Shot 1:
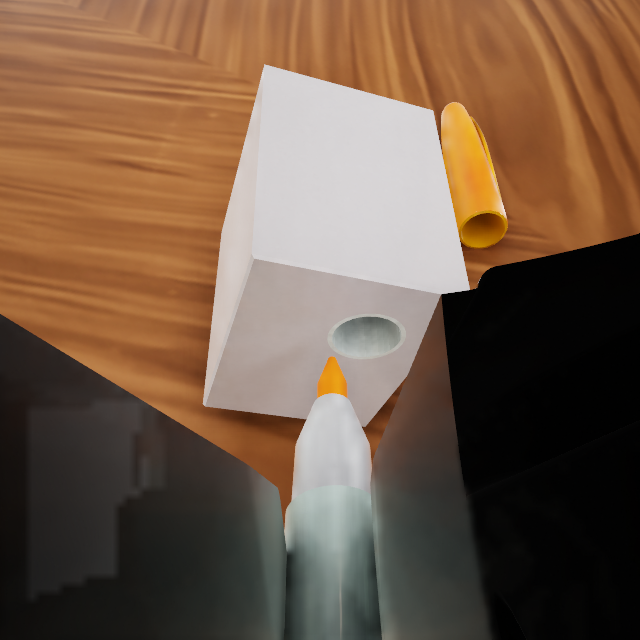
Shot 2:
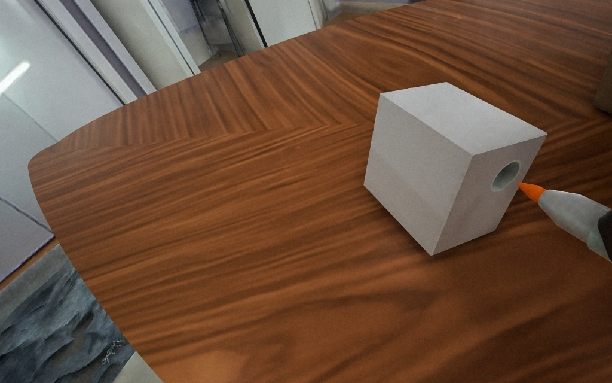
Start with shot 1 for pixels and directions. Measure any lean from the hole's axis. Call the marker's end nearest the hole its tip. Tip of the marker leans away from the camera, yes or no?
Yes
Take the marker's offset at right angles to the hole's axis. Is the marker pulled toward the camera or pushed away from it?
pulled
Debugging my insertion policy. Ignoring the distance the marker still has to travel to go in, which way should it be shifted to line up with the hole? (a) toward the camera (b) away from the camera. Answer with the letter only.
b
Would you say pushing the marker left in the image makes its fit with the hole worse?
Yes
